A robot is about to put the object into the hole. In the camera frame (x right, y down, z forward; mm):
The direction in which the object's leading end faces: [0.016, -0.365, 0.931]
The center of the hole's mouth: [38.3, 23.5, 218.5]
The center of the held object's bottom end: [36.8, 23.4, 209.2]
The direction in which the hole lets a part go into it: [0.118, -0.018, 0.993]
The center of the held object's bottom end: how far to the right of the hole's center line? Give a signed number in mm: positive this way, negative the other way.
-0.4
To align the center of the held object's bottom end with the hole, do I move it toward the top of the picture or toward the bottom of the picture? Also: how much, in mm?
Down, 0.3 mm
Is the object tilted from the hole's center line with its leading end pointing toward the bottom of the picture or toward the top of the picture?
Up
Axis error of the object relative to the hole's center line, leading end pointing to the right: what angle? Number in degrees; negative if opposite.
-5
